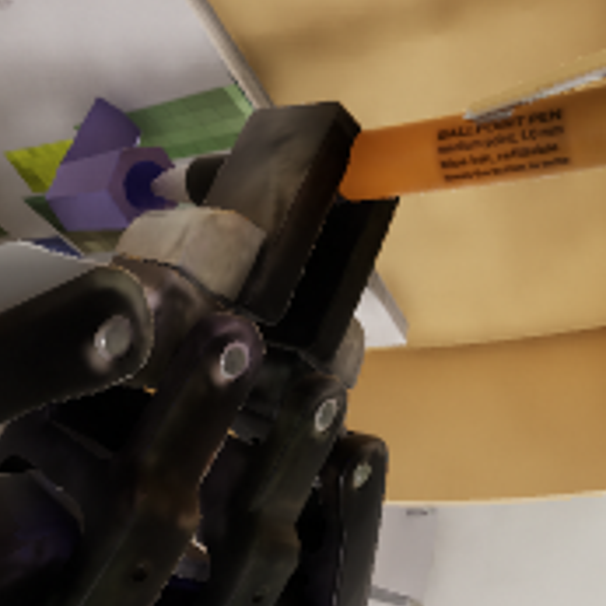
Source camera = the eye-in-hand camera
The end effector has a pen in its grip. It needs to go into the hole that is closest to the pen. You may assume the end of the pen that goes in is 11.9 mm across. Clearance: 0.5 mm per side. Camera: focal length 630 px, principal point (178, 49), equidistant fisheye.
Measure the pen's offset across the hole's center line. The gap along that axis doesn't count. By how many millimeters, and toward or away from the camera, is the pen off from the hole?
2.8 mm toward the camera.

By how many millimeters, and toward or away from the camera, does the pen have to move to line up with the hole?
2.8 mm away from the camera.

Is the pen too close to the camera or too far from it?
Too close

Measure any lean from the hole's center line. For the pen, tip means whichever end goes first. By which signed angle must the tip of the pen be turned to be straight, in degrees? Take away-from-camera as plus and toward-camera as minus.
+7.2°

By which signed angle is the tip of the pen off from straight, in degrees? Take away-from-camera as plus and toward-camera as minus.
-7.2°

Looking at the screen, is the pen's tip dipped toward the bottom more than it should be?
No
